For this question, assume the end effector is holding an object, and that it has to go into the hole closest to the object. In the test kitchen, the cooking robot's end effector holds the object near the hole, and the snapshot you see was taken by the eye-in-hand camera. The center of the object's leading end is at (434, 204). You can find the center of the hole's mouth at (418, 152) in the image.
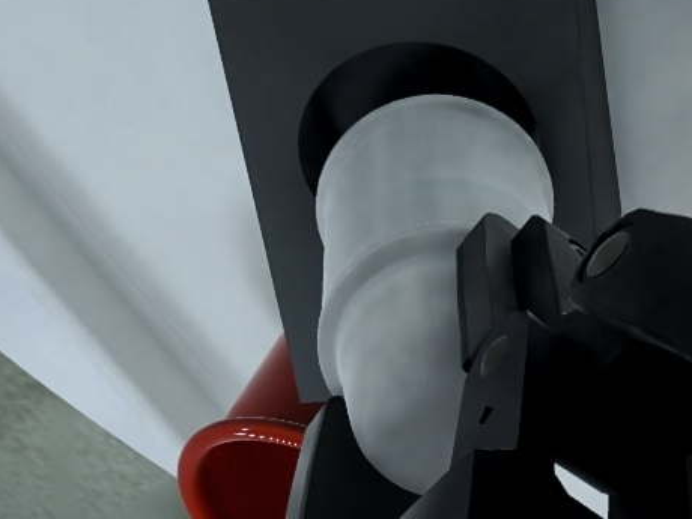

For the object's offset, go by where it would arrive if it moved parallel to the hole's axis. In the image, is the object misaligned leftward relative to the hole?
No
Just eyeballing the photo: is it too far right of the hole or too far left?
It's too far right.
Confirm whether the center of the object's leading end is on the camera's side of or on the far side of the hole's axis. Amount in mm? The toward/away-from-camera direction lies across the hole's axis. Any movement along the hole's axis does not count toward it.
far side, 7.6 mm
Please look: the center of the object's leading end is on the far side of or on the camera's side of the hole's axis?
far side
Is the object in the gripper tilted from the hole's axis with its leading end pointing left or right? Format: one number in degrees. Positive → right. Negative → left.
-5
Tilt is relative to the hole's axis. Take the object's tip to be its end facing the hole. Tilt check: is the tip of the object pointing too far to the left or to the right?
left
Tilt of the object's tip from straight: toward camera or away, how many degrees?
Away, 7°
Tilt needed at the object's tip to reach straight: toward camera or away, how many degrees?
Toward, 7°
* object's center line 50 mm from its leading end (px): (448, 347)
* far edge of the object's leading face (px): (422, 306)
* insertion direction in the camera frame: [0.08, -0.43, 0.90]
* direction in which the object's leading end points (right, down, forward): [-0.02, -0.33, 0.94]
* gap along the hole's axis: 5.7 mm
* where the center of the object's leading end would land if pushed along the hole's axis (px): (436, 188)
